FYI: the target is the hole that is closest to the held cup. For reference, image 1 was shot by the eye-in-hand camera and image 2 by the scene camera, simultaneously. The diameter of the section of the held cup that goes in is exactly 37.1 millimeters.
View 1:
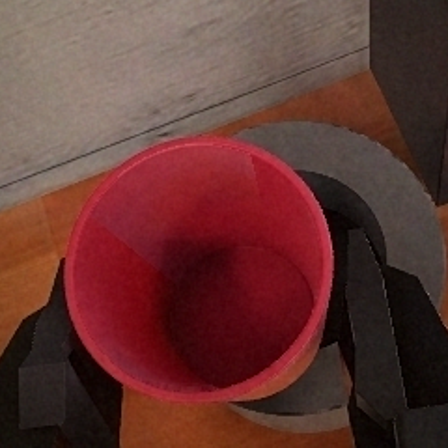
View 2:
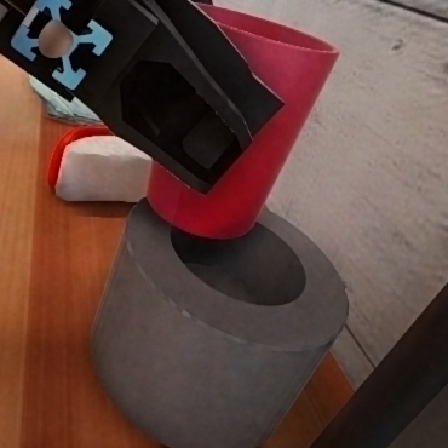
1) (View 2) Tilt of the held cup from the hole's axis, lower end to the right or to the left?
Right
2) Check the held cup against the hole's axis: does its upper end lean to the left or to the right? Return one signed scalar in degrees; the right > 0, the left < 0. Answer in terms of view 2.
-3
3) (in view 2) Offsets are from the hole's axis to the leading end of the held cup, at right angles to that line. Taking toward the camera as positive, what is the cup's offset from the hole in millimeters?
-7 mm
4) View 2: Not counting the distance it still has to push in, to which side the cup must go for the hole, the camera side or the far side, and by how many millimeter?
To the camera side, 7 mm.
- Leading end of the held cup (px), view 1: (243, 317)
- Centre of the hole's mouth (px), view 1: (291, 258)
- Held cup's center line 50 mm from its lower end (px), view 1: (201, 269)
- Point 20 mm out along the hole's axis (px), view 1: (283, 231)
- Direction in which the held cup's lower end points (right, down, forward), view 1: [0.10, 0.30, 0.95]
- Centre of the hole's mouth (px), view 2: (238, 250)
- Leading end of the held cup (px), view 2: (200, 205)
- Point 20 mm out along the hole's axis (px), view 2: (265, 193)
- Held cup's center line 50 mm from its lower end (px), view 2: (253, 43)
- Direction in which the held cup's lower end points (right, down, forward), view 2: [-0.26, 0.87, 0.42]
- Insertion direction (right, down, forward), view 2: [-0.31, 0.86, 0.41]
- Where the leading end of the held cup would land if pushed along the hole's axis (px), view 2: (195, 217)
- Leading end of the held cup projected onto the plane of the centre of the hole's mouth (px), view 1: (246, 321)
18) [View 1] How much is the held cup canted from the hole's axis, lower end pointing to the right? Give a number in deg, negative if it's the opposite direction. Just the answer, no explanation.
0
